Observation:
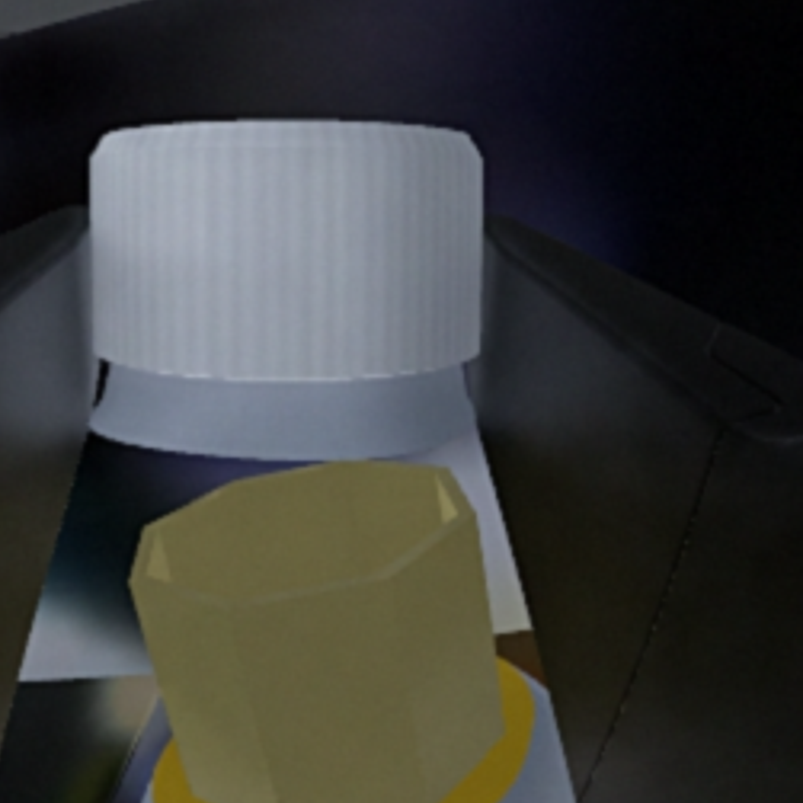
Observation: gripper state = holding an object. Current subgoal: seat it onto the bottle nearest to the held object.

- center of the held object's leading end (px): (286, 412)
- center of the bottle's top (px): (299, 521)
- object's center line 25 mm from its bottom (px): (286, 151)
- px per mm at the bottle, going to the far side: 4.2
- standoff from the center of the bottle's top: 6.7 mm
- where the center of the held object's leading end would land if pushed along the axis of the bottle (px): (299, 476)
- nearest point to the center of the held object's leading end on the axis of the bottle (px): (284, 450)
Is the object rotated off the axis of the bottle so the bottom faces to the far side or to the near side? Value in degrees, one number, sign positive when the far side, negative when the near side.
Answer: -3.6
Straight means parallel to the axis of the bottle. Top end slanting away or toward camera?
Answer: away
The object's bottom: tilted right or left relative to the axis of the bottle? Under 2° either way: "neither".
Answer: left
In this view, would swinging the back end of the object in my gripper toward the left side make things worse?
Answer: No
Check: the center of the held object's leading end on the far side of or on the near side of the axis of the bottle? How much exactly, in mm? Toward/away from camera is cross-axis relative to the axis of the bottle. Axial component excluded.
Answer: far side, 11.6 mm
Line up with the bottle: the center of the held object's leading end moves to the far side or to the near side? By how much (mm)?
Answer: near side, 11.6 mm
